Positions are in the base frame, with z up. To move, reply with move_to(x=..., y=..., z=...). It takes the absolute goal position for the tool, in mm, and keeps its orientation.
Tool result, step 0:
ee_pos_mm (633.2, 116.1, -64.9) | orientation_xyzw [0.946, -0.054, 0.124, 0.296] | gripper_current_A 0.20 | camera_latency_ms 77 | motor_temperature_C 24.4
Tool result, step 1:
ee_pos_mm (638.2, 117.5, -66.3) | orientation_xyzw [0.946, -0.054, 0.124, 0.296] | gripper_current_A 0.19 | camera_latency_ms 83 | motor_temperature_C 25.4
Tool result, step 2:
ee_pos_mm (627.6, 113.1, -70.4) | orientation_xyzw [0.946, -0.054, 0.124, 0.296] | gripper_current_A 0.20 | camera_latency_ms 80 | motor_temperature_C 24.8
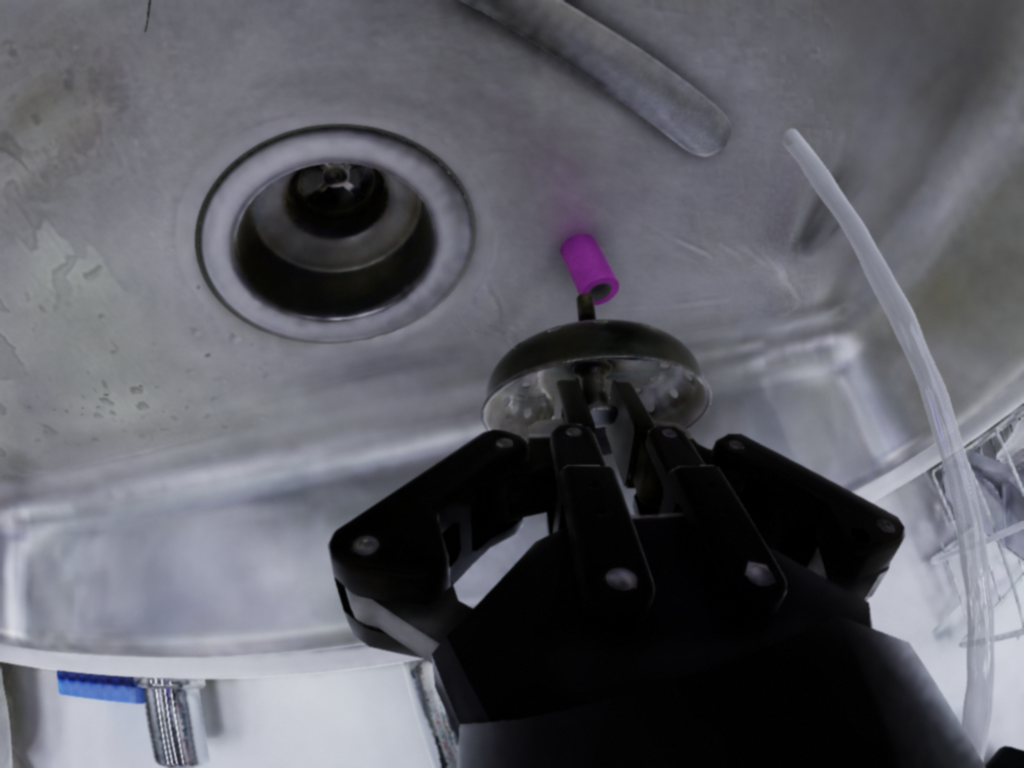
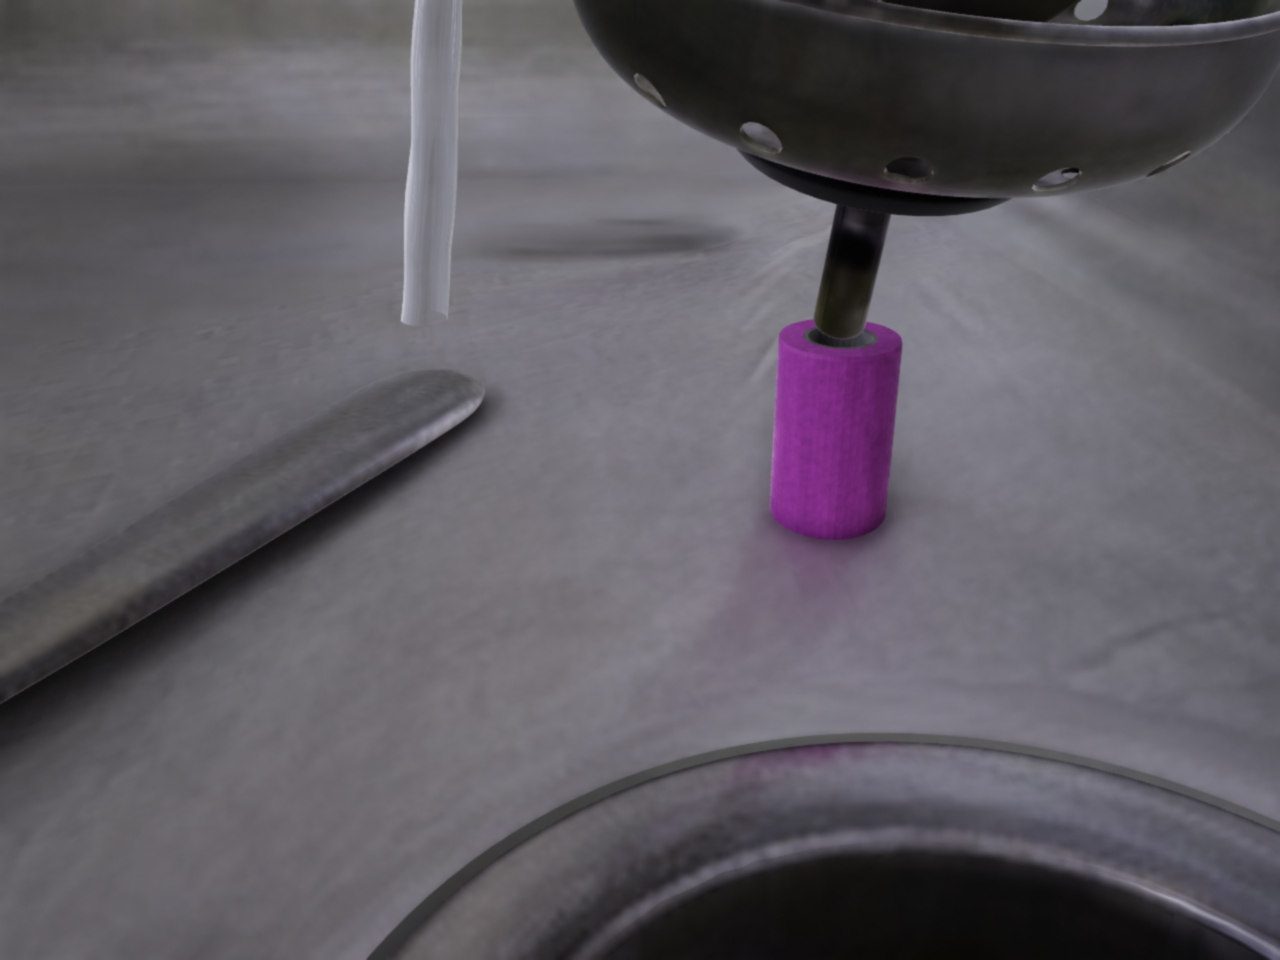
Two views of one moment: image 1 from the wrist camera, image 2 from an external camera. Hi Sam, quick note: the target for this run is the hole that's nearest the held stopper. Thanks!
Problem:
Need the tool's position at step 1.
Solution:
(638.2, 117.5, -66.3)
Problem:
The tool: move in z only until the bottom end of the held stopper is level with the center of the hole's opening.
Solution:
move_to(x=627.6, y=113.1, z=-74.5)
